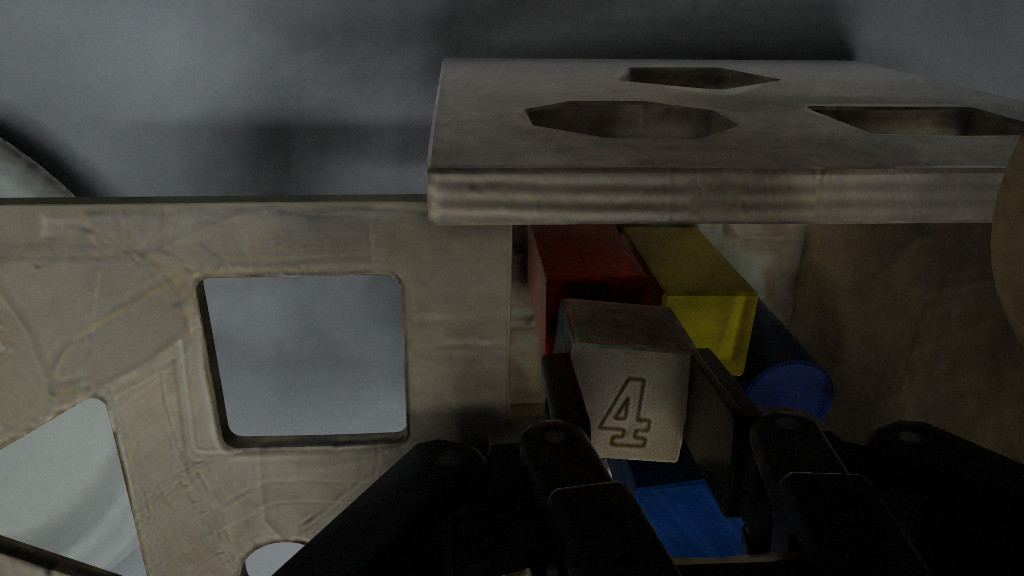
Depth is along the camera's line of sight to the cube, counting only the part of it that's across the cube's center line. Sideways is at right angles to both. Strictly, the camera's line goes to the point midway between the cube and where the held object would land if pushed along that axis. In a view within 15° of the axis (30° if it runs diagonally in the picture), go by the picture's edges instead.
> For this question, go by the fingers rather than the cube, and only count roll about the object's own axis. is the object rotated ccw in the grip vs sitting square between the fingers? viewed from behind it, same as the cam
no
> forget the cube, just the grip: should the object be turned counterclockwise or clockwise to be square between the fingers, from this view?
counterclockwise
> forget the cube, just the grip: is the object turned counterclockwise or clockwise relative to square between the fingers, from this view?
clockwise
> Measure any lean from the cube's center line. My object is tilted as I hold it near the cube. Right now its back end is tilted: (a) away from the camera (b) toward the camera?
b
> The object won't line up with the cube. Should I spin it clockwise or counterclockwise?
Spin it 7° counterclockwise.
